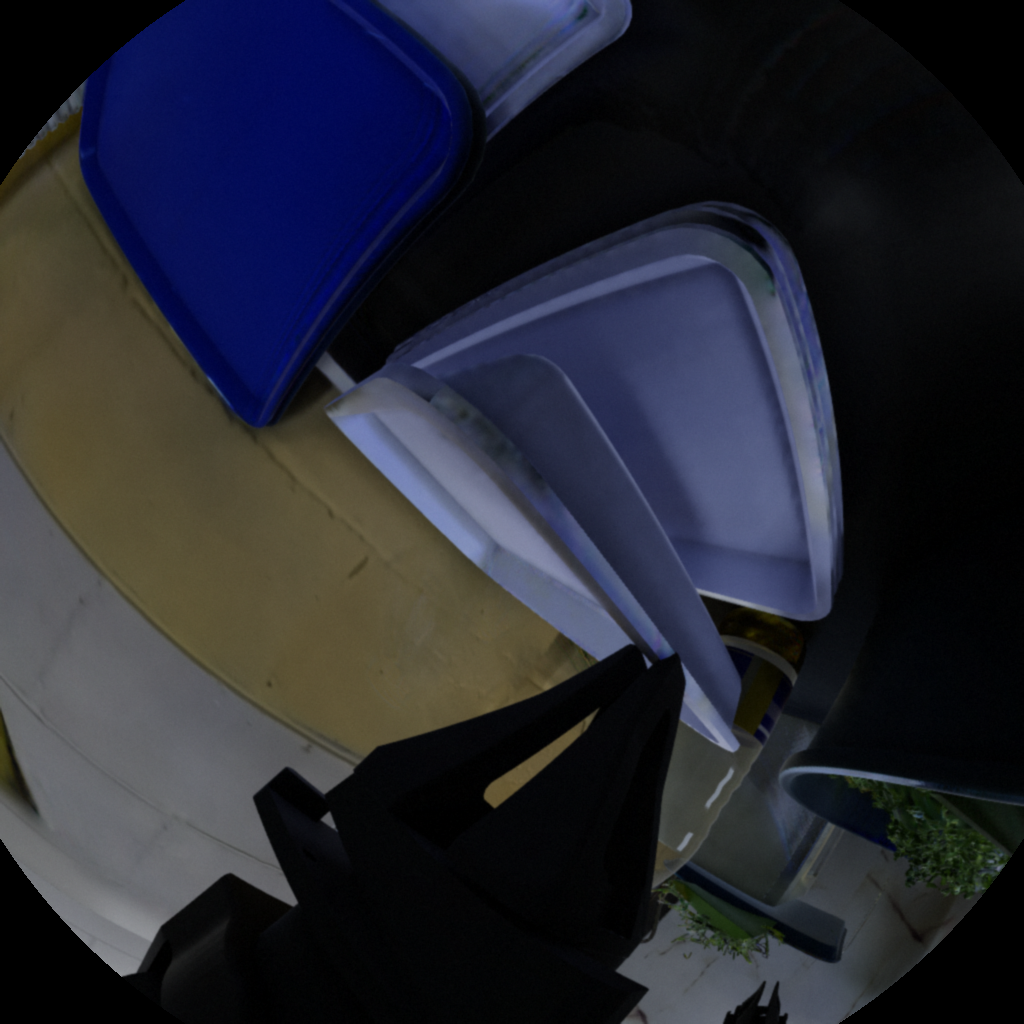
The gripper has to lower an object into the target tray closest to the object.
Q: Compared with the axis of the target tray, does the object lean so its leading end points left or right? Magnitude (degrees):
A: right, 3 degrees

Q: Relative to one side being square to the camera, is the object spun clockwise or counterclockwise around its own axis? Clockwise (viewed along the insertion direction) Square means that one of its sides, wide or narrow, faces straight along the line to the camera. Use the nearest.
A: clockwise

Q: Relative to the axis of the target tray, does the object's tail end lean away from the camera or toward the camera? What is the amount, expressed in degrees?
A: away, 8 degrees

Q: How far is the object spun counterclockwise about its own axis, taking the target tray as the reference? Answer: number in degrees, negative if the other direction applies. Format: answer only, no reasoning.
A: 1
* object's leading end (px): [510, 507]
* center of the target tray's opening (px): [570, 473]
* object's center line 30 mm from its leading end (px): [476, 545]
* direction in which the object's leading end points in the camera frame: [0.66, -0.72, 0.19]
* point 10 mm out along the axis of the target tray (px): [561, 484]
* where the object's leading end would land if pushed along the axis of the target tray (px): [550, 459]
